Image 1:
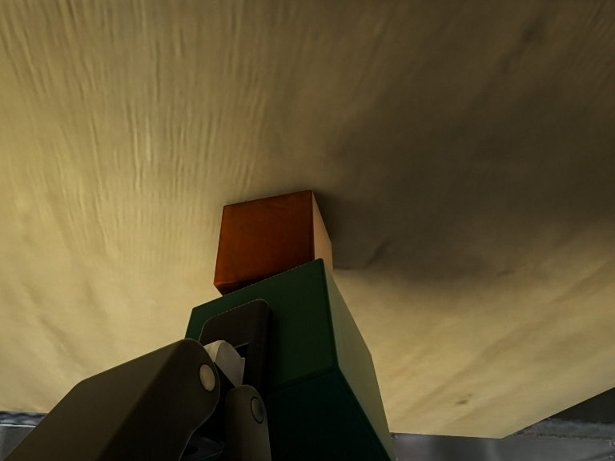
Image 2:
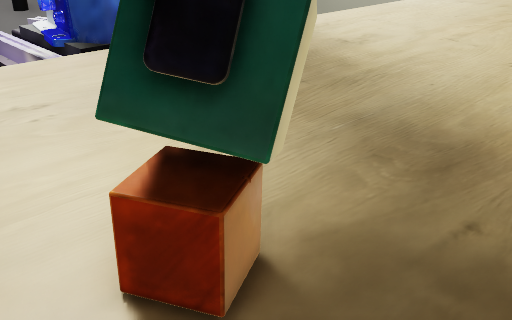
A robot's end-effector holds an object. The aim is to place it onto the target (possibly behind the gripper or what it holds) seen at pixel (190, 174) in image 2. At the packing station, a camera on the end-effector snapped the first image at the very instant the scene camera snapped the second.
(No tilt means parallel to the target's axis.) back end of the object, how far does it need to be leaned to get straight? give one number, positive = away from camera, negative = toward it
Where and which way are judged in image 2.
-17°

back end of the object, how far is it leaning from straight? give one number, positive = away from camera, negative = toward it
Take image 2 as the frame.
+17°

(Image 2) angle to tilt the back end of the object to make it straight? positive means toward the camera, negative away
+17°

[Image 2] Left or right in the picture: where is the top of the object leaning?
Right

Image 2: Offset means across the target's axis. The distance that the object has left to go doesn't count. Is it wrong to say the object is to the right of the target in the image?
No

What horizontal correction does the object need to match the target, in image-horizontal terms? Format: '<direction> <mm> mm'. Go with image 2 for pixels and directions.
left 4 mm

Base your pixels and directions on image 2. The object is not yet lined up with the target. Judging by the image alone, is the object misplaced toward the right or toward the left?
Toward the right
